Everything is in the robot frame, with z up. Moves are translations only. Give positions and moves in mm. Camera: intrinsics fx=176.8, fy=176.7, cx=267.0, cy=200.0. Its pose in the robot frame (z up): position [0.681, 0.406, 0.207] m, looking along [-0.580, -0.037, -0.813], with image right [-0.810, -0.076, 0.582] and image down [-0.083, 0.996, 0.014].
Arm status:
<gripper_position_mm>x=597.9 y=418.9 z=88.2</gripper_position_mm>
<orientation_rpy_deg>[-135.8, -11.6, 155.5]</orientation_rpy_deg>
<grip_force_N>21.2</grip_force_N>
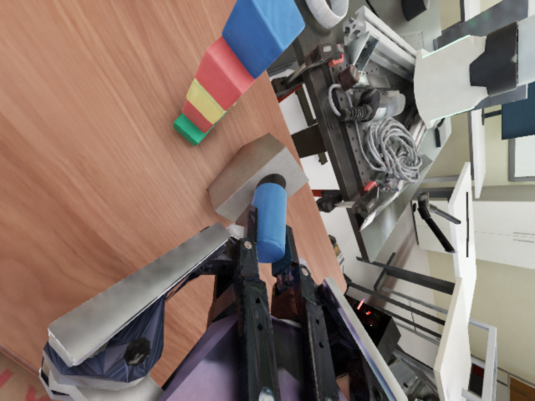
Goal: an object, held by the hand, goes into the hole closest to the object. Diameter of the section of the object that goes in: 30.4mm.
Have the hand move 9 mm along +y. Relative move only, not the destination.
x=0.0 y=9.0 z=0.0
